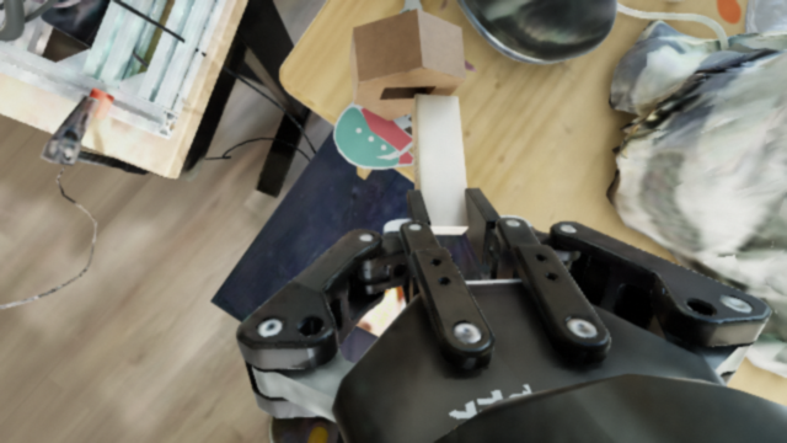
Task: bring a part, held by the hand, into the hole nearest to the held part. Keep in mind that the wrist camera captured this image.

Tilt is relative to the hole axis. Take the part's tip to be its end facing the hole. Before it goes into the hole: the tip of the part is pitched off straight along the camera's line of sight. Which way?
Away from the lens
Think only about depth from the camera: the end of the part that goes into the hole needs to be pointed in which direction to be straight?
Toward the camera
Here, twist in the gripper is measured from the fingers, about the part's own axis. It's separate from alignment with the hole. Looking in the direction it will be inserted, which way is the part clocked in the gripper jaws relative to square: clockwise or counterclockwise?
Clockwise
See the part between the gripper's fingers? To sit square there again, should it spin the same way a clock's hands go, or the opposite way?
It should spin the opposite way to a clock's hands, by 6°.
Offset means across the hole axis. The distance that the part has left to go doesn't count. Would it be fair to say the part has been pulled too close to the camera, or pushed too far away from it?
pushed
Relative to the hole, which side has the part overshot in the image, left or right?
Right
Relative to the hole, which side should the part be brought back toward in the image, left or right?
Left
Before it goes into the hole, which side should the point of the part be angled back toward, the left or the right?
It should be angled back toward the left.
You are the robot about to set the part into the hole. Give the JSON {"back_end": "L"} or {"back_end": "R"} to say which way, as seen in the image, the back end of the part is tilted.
{"back_end": "L"}
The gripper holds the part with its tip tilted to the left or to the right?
The tip is tilted to the right.
